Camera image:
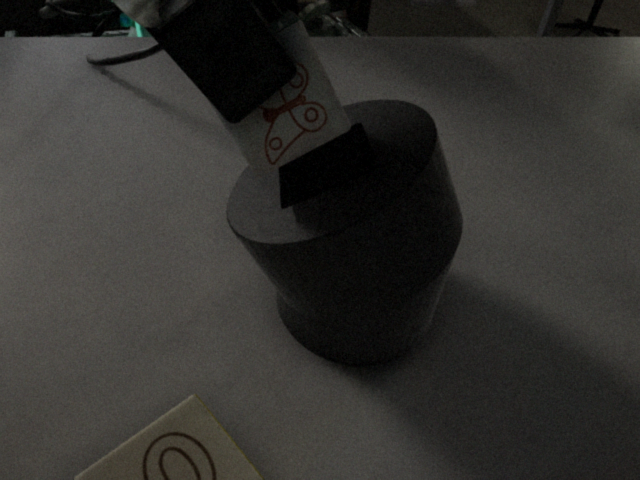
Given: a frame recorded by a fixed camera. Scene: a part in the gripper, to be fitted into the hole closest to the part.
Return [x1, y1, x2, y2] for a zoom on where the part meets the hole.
[210, 50, 450, 290]
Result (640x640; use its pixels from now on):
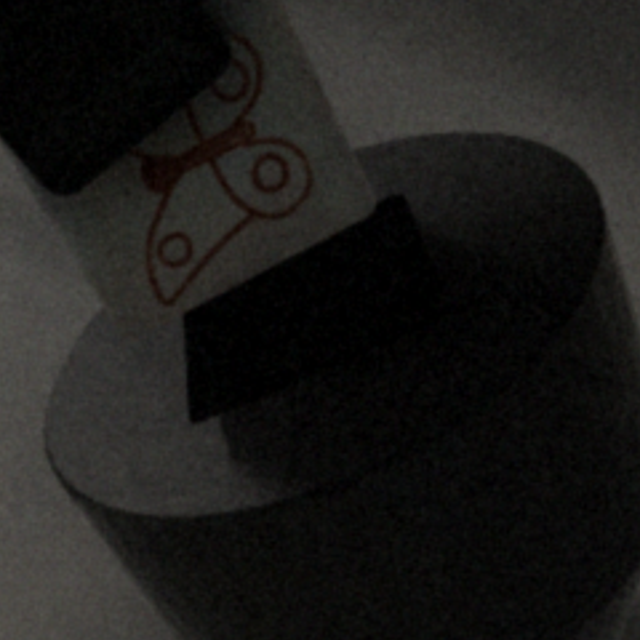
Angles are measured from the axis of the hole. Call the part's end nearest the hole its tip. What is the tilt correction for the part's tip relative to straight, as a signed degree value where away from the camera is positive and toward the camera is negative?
+6°
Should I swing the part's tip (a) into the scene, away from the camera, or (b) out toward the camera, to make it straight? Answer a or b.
a
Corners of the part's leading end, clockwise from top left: (121, 251), (332, 135), (382, 212), (126, 348)
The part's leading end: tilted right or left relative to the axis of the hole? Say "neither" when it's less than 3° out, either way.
neither
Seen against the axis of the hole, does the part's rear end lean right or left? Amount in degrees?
Left, 1°
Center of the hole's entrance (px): (303, 301)
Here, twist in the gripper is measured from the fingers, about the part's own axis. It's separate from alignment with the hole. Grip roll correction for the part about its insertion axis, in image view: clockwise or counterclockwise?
clockwise
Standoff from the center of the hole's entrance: 11 mm
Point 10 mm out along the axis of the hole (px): (268, 232)
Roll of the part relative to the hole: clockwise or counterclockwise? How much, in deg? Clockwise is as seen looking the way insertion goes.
Counterclockwise, 5°
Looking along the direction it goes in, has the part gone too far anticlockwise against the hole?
Yes
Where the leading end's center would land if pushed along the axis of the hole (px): (279, 312)
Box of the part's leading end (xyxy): [121, 135, 382, 348]
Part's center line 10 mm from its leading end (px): (195, 156)
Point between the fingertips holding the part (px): (156, 77)
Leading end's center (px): (237, 233)
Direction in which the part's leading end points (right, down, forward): [0.44, 0.73, 0.52]
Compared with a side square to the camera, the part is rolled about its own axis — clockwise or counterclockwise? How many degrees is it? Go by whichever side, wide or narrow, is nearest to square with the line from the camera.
Clockwise, 4°
